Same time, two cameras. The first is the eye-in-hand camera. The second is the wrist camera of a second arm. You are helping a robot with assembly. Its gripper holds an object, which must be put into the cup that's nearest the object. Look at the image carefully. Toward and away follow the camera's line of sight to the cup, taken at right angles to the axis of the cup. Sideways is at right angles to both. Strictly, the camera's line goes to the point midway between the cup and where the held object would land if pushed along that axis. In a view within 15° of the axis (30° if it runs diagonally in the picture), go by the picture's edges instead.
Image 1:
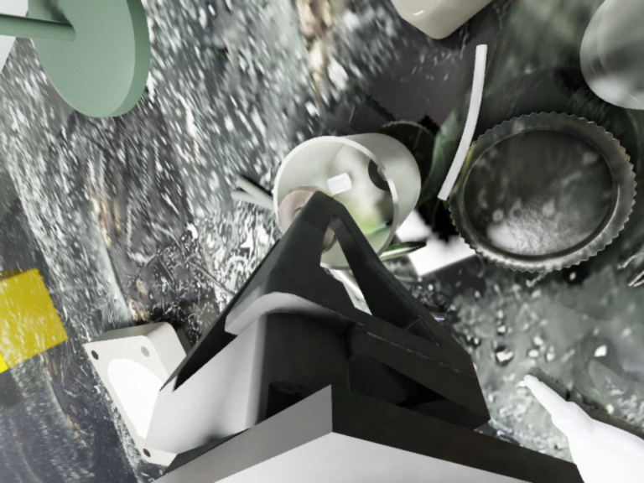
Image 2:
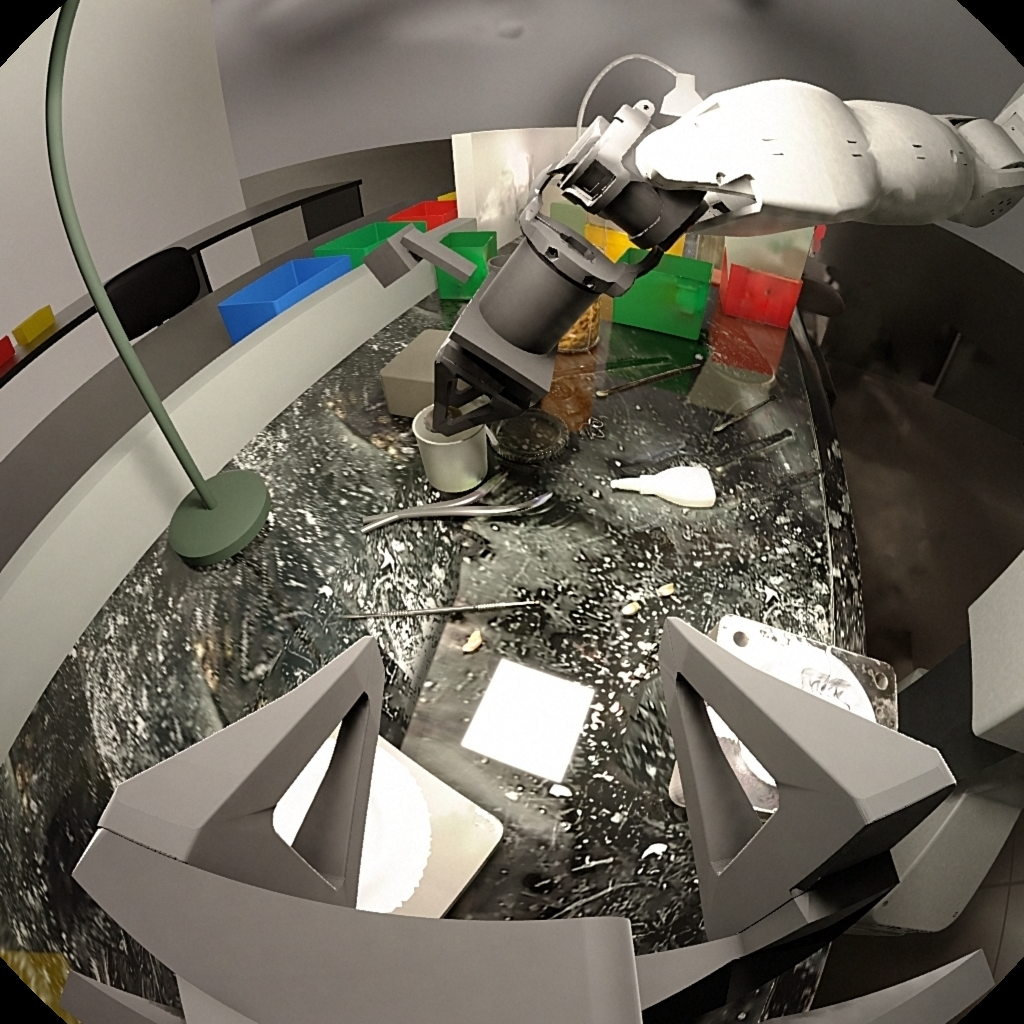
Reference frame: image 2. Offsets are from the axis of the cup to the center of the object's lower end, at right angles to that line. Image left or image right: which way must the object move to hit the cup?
Image right
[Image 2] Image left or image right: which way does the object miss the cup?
Image left
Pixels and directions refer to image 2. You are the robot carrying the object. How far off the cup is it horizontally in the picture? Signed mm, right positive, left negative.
-4 mm
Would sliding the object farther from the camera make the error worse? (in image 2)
No
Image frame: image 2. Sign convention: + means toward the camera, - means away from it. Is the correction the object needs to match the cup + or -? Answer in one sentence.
The correction is -.
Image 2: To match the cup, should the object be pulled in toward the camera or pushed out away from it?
Pushed out
